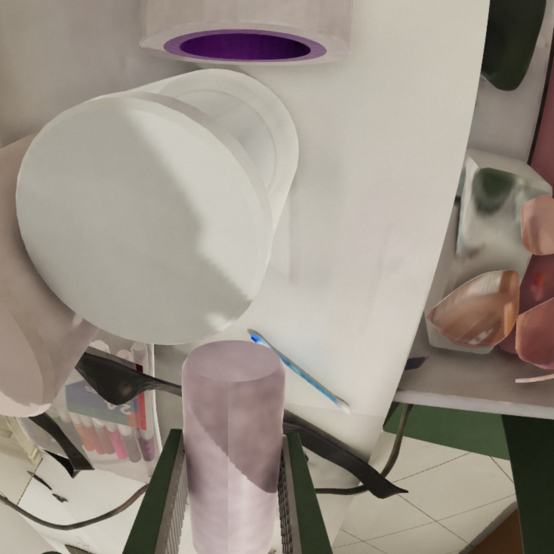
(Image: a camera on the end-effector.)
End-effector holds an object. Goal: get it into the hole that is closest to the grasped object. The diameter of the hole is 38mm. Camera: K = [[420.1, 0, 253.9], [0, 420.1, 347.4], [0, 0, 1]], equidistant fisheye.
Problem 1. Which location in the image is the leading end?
(233, 358)
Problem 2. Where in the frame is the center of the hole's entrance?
(245, 48)
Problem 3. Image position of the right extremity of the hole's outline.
(310, 52)
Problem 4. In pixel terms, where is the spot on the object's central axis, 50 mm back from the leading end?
(232, 468)
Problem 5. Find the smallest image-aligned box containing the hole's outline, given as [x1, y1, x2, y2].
[179, 33, 310, 59]
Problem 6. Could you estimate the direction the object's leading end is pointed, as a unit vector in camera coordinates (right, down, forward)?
[0.04, -0.91, -0.42]
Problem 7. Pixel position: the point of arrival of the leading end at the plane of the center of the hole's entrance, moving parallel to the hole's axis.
(242, 45)
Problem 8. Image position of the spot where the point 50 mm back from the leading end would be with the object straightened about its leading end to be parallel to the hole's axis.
(232, 463)
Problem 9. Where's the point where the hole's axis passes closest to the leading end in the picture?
(236, 353)
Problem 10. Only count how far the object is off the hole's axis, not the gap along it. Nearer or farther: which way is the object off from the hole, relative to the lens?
Nearer
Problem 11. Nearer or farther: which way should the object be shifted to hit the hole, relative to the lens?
Farther
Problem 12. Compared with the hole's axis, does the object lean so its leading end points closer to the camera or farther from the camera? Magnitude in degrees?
Farther, 4°
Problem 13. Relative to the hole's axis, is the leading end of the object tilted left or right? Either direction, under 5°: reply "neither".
neither
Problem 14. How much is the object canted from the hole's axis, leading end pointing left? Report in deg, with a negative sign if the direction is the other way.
0
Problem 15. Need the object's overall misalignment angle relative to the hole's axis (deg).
4°
